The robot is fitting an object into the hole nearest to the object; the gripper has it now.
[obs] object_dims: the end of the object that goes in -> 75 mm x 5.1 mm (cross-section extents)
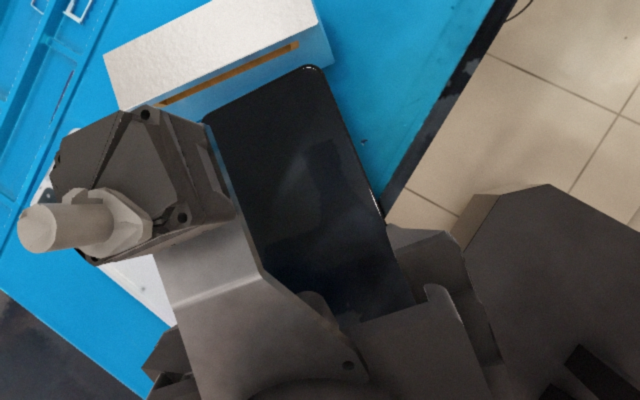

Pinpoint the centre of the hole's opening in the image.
[224, 76]
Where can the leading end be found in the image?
[255, 89]
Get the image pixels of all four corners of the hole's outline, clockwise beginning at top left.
[158, 102], [290, 43], [294, 49], [166, 105]
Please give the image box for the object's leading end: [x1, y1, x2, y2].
[204, 62, 307, 113]
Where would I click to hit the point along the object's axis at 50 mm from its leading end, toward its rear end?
[292, 176]
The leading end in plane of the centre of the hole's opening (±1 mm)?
No
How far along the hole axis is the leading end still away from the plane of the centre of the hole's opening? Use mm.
8.7 mm
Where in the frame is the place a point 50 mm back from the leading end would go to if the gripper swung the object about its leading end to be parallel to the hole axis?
[284, 178]
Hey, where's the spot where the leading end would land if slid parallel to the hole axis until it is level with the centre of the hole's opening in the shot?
[250, 74]
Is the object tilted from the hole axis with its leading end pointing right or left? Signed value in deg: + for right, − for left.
-5
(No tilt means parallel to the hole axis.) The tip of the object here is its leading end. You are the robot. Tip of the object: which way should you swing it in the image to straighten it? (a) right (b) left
a
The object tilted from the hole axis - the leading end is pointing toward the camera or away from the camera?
Toward
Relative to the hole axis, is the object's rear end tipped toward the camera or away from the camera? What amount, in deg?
Away, 6°
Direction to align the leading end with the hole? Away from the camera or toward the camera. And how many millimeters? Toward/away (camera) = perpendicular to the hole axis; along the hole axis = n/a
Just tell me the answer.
Toward, 5.8 mm
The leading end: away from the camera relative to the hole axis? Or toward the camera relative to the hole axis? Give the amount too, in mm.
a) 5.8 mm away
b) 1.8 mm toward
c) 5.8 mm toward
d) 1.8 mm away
a
